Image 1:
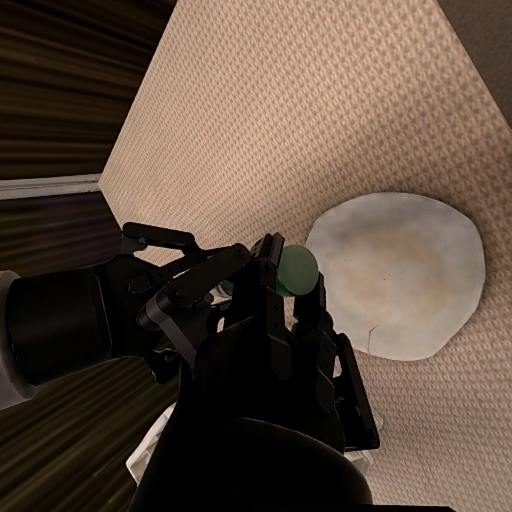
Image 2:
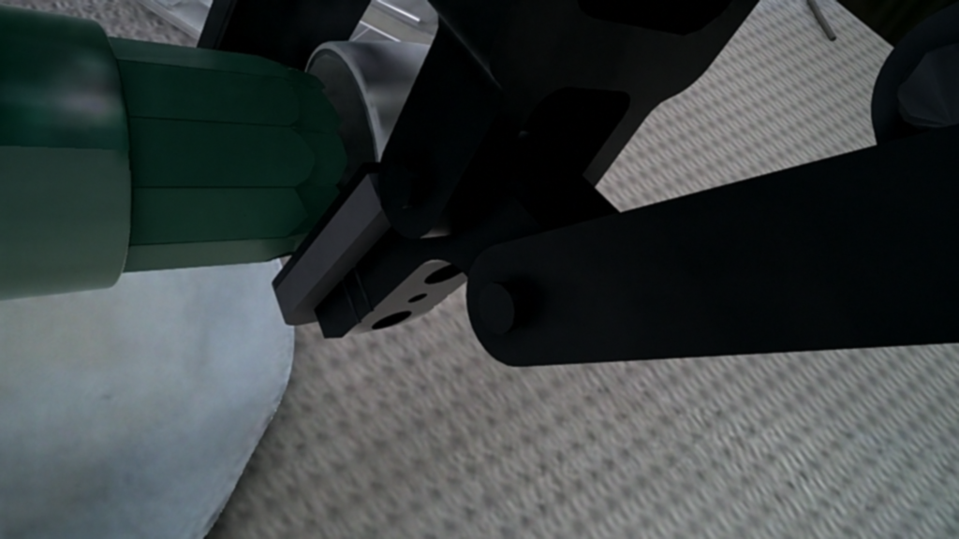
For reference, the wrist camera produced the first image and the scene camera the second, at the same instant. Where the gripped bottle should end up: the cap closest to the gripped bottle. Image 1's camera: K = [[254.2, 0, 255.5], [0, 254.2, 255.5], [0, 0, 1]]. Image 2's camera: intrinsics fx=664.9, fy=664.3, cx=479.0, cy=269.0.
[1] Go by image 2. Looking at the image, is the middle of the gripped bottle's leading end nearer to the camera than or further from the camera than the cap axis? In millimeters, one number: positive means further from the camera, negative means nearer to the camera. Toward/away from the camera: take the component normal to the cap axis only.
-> 0

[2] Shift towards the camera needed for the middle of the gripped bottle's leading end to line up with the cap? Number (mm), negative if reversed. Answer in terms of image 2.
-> 0

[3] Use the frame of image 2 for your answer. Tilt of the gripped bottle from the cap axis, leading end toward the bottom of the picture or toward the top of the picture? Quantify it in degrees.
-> down, 8 degrees

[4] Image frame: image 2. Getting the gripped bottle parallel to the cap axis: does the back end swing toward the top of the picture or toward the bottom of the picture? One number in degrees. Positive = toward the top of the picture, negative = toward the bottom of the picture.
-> -8

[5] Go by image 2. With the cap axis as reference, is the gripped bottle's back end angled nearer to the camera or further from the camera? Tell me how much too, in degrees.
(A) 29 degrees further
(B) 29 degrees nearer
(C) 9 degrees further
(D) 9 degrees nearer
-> D

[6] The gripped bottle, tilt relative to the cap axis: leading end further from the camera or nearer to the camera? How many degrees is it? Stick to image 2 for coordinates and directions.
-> further, 9 degrees
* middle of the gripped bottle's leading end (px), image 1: (236, 278)
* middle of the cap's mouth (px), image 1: (233, 278)
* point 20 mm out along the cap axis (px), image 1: (245, 276)
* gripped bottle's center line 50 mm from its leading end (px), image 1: (262, 274)
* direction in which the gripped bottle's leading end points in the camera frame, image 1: [-0.49, 0.13, 0.86]
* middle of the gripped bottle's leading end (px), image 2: (305, 163)
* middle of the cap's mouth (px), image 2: (337, 158)
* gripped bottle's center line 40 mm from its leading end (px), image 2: (25, 156)
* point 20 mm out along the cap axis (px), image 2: (219, 173)
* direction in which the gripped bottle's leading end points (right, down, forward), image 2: [0.76, -0.08, 0.64]
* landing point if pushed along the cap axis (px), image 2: (337, 158)
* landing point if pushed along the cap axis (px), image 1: (233, 278)

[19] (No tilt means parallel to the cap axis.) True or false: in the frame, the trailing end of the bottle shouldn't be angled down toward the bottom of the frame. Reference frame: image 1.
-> True

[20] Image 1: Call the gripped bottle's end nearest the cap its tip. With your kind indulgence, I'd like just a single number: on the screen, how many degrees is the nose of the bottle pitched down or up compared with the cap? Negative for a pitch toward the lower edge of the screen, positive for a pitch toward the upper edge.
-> +3°

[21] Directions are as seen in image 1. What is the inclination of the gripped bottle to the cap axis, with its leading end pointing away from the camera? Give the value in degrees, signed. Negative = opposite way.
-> 12
